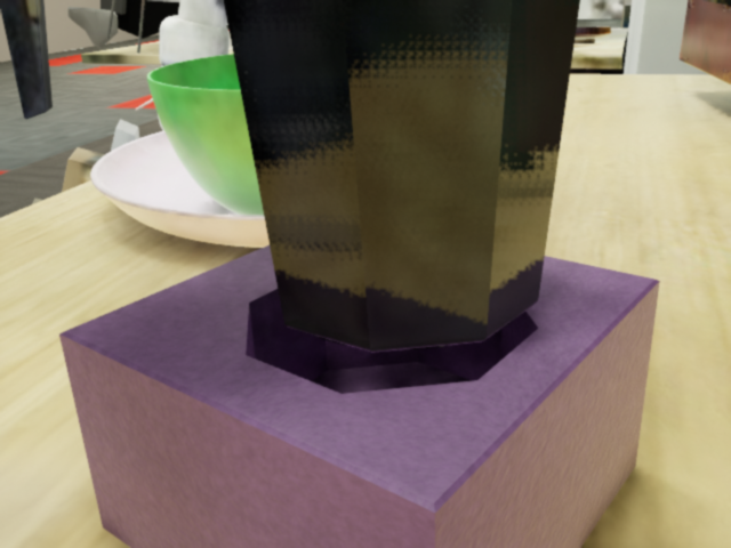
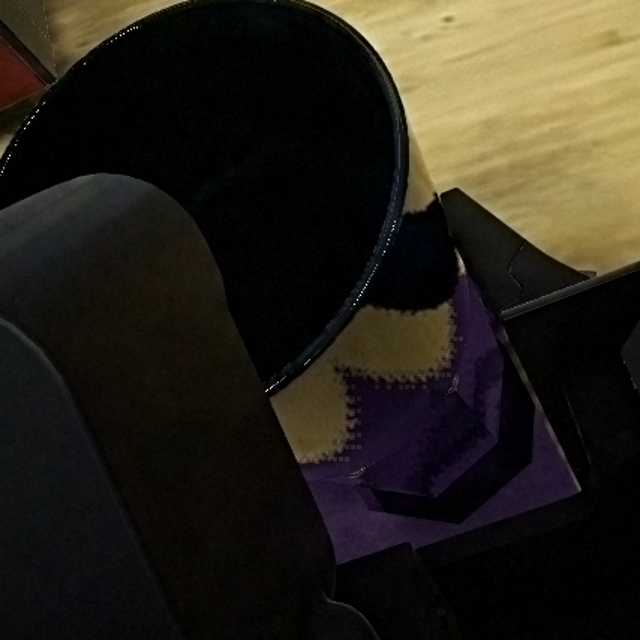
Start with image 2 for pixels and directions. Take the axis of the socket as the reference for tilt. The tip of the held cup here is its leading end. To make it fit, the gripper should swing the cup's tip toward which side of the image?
Left
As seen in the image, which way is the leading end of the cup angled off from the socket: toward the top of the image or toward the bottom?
top
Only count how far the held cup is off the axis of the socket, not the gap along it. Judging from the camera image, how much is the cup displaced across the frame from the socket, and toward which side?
4.1 mm toward the left
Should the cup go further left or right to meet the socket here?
right
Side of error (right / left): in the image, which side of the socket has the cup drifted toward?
Left
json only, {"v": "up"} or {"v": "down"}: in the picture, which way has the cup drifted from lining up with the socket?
{"v": "up"}
